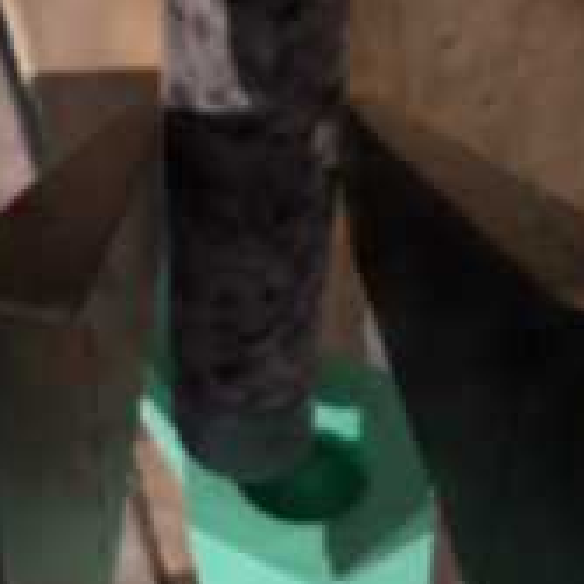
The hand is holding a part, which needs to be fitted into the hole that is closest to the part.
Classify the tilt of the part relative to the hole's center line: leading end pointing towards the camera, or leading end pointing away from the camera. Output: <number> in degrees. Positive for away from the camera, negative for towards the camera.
-8

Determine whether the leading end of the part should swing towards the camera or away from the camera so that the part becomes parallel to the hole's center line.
away

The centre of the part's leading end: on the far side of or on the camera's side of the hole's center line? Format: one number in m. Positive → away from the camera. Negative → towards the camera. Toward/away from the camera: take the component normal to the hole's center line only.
0.0033

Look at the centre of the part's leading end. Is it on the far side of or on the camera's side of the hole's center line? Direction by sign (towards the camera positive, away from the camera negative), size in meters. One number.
-0.0033

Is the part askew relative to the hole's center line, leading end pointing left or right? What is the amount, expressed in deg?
left, 6°
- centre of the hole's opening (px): [298, 444]
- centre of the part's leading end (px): [243, 421]
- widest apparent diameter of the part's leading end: 142 px
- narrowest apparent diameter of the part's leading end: 120 px
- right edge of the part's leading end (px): [314, 420]
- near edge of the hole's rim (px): [309, 524]
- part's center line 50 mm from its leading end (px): [249, 156]
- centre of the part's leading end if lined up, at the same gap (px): [297, 436]
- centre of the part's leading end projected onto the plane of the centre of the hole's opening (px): [244, 429]
